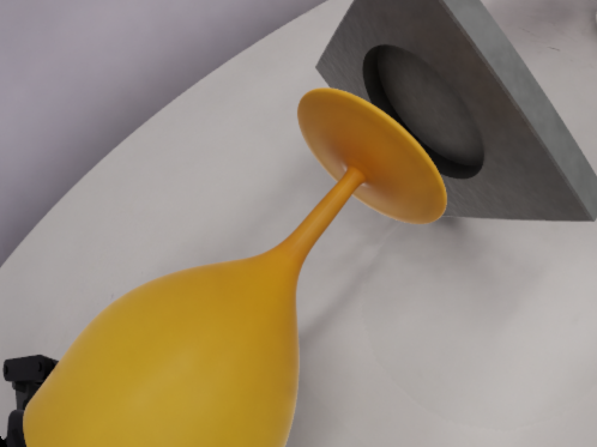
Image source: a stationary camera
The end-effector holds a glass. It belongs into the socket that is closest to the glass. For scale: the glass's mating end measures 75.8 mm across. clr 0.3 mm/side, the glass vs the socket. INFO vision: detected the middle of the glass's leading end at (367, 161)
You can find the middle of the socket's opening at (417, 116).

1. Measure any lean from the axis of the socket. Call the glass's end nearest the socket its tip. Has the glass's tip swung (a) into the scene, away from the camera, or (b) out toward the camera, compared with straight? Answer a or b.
a
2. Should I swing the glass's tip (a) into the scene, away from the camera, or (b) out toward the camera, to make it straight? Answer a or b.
b
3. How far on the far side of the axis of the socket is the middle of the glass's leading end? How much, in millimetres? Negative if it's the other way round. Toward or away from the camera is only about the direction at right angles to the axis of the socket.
-5.7
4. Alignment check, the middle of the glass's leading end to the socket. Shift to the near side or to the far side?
Far side
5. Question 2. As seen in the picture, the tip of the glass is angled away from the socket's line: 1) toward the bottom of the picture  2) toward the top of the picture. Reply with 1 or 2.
2
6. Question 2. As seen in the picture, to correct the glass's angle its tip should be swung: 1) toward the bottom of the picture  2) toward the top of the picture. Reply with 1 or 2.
1
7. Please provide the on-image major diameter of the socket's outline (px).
164 px
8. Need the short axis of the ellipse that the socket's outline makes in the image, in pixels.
76 px
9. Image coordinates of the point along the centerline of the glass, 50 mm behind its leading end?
(291, 253)
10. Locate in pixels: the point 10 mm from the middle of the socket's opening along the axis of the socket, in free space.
(402, 129)
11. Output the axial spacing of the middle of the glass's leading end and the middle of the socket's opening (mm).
34.0 mm
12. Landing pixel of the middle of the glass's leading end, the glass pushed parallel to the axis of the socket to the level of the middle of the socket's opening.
(422, 113)
